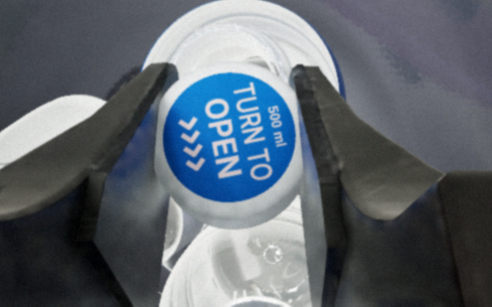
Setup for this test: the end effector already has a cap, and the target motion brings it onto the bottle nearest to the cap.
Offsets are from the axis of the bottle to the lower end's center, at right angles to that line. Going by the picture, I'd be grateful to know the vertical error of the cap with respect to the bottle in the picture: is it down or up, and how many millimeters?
Down, 16.1 mm

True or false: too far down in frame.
True

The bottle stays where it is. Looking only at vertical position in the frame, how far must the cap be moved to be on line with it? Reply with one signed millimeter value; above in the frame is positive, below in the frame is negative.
+16.1 mm

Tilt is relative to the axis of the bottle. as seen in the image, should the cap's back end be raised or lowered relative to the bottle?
it should be lowered.

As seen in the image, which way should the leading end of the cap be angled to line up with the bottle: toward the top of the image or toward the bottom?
top

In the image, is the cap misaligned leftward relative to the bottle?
No

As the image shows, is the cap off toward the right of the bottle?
Yes
